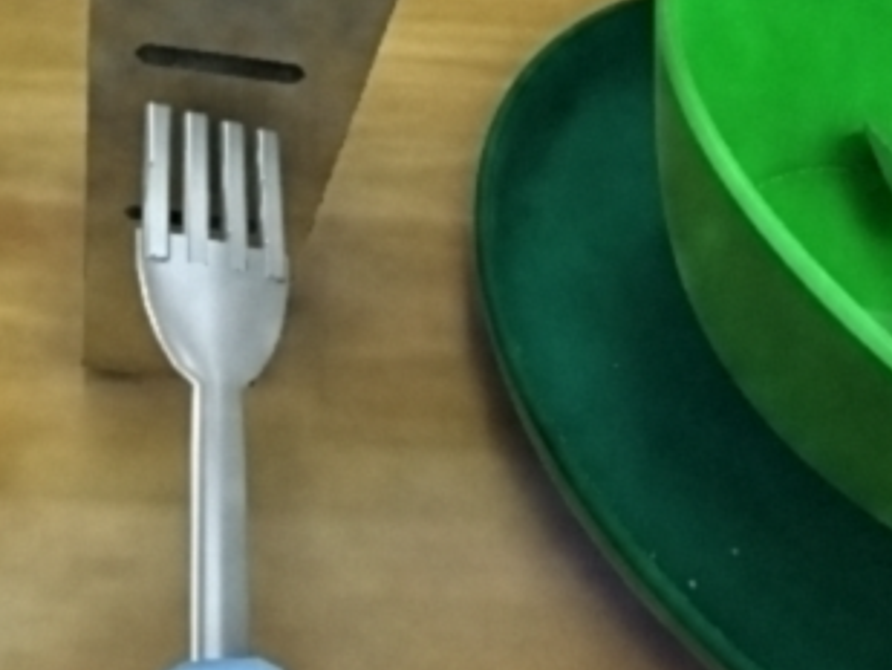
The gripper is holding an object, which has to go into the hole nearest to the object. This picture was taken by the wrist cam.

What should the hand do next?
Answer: Tilt the object's back end 5 degrees left and 10 degrees towards the camera, pivoting on its leading end. Shift the object 5 mm towards the camera. Then slide it straight in.
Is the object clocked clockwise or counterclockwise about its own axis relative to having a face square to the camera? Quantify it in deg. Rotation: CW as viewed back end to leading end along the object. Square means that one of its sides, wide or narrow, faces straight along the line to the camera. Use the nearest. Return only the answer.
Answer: clockwise, 26 degrees
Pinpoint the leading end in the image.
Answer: (213, 117)
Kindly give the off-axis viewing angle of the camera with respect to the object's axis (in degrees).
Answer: 59 degrees
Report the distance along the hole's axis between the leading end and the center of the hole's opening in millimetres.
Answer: 4 mm
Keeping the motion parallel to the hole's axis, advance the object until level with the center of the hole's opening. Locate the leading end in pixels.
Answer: (215, 94)
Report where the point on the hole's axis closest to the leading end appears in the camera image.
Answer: (218, 87)
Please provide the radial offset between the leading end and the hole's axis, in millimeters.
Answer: 5 mm
